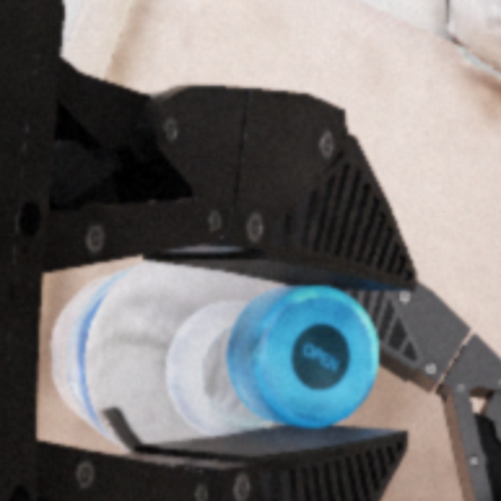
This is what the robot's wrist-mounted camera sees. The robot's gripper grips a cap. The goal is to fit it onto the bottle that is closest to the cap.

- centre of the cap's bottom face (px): (288, 354)
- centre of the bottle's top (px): (250, 373)
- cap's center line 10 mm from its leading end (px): (307, 356)
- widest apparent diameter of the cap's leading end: 137 px
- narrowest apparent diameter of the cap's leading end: 121 px
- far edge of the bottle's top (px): (300, 380)
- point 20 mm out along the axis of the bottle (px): (276, 378)
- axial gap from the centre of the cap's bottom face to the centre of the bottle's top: 0.0039 m
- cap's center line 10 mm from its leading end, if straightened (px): (302, 356)
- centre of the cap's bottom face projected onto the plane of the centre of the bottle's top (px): (283, 354)
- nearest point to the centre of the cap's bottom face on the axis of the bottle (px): (254, 374)
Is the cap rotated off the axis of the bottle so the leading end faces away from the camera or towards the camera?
towards
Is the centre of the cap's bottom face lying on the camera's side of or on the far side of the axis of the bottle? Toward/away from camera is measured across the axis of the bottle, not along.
far side
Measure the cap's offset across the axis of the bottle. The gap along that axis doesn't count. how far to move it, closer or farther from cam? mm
closer, 7.4 mm
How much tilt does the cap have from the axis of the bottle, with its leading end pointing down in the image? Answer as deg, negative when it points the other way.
1.1
